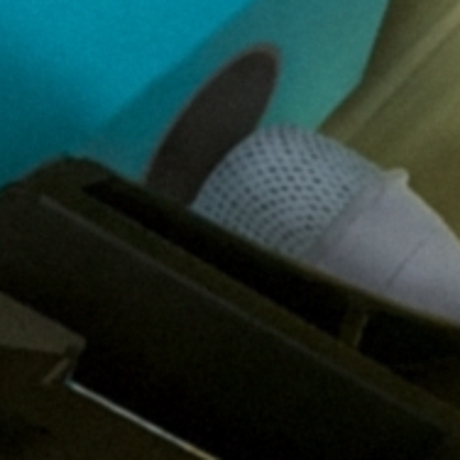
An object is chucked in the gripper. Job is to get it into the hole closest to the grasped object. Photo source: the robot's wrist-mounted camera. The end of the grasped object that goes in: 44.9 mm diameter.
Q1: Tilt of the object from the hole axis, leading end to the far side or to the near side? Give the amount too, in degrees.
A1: 4° to the far side
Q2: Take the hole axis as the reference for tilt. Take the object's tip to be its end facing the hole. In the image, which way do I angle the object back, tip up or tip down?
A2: Tip down
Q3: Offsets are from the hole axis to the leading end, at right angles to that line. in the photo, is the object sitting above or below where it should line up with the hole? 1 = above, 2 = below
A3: 2
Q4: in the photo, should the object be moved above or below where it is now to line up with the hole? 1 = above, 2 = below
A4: 1
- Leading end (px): (231, 176)
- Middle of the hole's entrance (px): (213, 137)
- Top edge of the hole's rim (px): (273, 57)
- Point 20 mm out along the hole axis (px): (282, 186)
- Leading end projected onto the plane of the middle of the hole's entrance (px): (202, 156)
